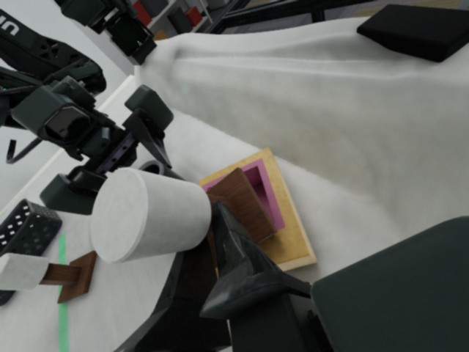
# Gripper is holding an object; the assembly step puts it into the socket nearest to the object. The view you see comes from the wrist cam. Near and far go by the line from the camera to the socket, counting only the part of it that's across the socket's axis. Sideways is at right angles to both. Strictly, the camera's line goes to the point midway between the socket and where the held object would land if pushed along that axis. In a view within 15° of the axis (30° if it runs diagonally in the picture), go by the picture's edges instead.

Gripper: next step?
Swing the object's tail end 15° toward the top of the picture and 9° further from the camera, pivoting on its leading end. Turn it 10° clockwise, as seen from its tail end. Shift the object 13 mm toward the top of the picture and 14 mm further from the camera. Then slide it straight in.

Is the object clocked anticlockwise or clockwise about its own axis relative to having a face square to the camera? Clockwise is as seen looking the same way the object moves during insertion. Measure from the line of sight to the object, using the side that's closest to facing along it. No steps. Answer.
anticlockwise

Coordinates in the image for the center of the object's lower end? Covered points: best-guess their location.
(230,216)

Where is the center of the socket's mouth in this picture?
(235,202)

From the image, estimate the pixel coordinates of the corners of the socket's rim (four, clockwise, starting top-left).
(207,188), (257,165), (275,222), (212,244)

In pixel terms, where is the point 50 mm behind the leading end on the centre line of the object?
(190,215)

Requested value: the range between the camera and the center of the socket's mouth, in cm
18.4 cm

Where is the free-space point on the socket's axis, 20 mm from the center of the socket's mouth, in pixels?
(225,194)

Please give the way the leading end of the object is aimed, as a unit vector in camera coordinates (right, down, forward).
[0.49, 0.20, 0.85]

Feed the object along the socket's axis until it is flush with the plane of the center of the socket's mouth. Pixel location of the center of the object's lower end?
(238,221)

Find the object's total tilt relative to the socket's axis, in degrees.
17°
